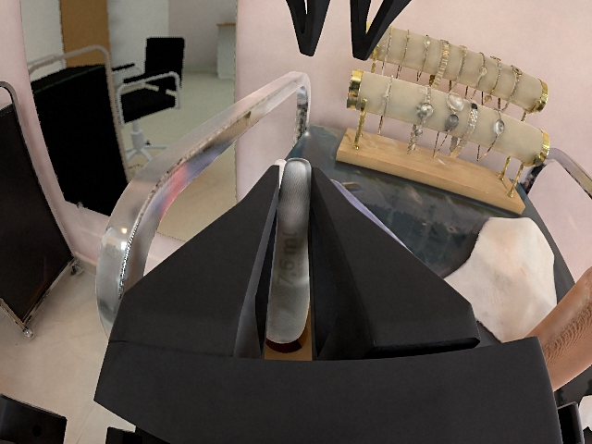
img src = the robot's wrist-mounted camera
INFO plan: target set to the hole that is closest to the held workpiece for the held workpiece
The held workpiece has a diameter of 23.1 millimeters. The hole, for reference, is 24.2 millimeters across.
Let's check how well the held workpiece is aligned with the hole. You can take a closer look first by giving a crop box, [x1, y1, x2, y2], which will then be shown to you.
[190, 170, 400, 380]
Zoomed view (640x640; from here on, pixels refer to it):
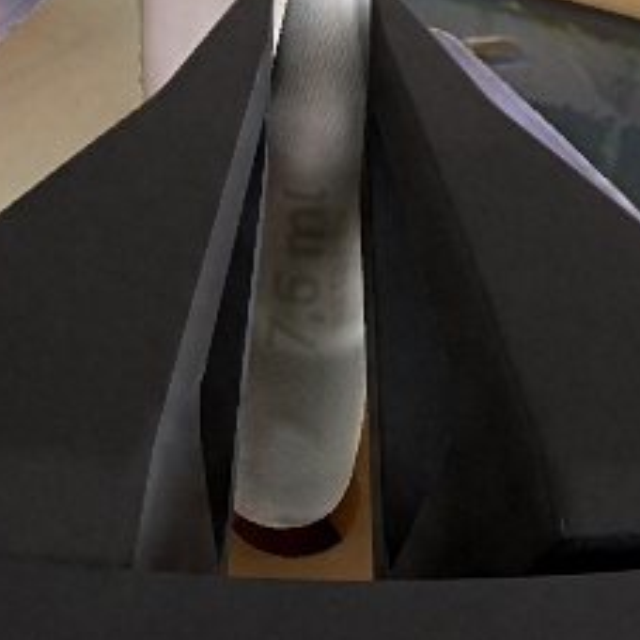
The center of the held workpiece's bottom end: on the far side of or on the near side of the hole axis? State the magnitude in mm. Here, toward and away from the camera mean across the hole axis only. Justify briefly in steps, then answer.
Leading end at (281, 482), hole at (291, 495)
Gap along the axis ≈ 5.0 mm
Pushed straight in, it lands at (279, 496)
Its miss has a component of 2.8 px to the near side
Scale that way ≈ 5.0 px/mm
Offset = 2.8 / 5.0 = 0.6 mm
Answer: Near side, 0.6 mm
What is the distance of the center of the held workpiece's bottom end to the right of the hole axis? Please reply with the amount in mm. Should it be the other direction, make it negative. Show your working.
Leading end at (281, 482), hole at (291, 495)
Gap along the axis ≈ 5.0 mm
Pushed straight in, it lands at (279, 496)
Its miss has a component of 11.4 px left
Scale that way ≈ 5.85 px/mm
Offset = 11.4 / 5.85 = 1.9 mm
Answer: -1.9
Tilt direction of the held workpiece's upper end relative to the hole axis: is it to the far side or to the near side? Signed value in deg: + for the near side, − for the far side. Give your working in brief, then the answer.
If it were straight, the held workpiece would be seen about 30° from end-on
It's seen about 38° from end-on
Its upper end leans 38 - 30 = 8° to the far side, so its leading end points to the near side
Answer: -8
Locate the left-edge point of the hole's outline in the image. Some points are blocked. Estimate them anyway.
(220, 486)
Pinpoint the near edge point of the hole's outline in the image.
(284, 557)
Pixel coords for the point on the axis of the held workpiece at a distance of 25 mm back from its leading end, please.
(290, 380)
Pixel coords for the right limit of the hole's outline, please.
(361, 502)
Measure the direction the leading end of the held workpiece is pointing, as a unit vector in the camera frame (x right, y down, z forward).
[-0.09, 0.85, 0.53]
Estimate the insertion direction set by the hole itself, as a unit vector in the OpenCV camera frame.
[-0.09, 0.77, 0.64]
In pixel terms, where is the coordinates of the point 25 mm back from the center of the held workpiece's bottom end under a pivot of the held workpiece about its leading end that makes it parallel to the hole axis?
(289, 397)
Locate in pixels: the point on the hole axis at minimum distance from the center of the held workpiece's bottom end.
(293, 480)
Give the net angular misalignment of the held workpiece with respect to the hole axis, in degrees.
8 degrees
